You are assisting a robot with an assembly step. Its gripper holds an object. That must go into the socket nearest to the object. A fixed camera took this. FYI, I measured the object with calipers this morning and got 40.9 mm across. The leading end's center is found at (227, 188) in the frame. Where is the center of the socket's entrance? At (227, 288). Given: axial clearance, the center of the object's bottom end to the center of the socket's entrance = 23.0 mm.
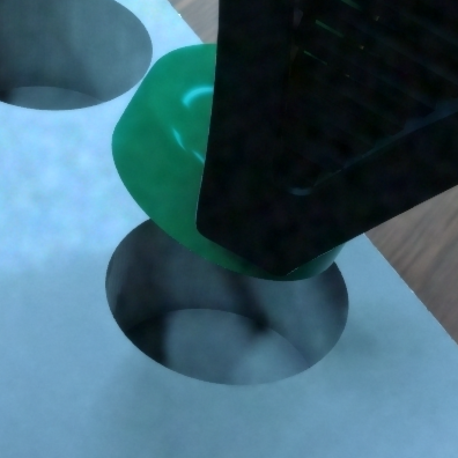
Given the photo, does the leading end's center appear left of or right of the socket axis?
Left

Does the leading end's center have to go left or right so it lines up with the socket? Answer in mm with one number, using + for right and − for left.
3

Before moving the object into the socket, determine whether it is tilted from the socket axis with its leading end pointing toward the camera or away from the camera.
Toward

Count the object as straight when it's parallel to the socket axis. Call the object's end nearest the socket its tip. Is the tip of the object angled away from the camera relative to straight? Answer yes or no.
no
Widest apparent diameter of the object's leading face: 256 px
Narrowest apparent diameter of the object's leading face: 138 px
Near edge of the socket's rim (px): (212, 382)
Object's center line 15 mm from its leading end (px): (271, 119)
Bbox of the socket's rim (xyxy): [105, 204, 348, 385]
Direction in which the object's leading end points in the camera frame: [-0.46, 0.72, 0.52]
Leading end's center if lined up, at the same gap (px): (245, 190)
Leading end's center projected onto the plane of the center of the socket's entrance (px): (211, 286)
